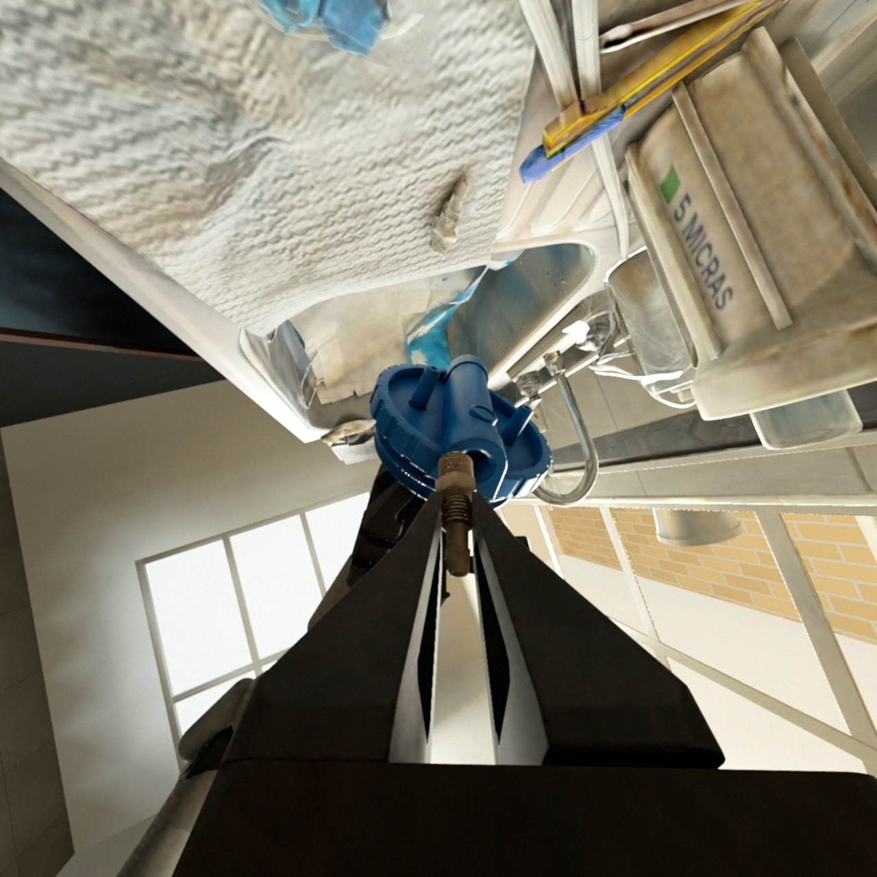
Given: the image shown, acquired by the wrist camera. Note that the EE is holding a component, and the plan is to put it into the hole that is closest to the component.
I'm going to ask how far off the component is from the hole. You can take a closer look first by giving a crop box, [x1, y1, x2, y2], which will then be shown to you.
[320, 410, 550, 640]
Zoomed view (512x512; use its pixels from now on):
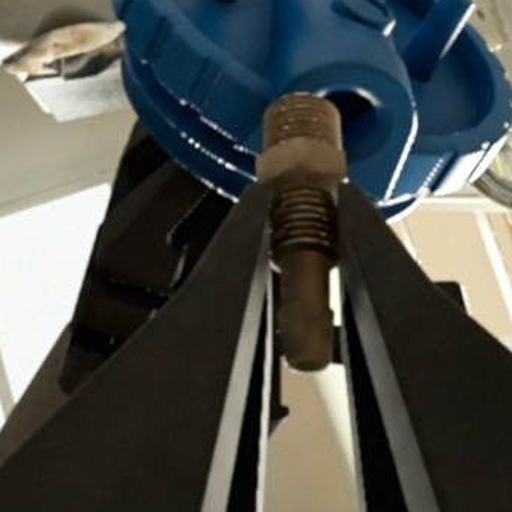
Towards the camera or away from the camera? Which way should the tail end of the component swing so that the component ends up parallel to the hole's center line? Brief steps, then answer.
If it were straight, the component would be seen about 36° from end-on
It's seen about 49° from end-on
Its tail end leans 49 - 36 = 13° away from the camera, so its leading end points towards the camera
So: towards
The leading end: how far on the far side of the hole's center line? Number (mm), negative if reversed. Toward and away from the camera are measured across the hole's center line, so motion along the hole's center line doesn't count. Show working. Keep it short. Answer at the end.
Leading end at (301, 116), hole at (343, 125)
Gap along the axis ≈ 8.1 mm
Pushed straight in, it lands at (301, 90)
Its miss has a component of 36.1 px towards the camera
Scale that way ≈ 4.27 px/mm
Offset = 36.1 / 4.27 = 8.5 mm
So: -8.5
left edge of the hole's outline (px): (298, 127)
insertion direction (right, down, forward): [0.04, -0.53, 0.85]
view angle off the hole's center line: 37 degrees
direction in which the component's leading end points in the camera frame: [0.02, -0.70, 0.71]
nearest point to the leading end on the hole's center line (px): (345, 152)
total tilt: 13 degrees
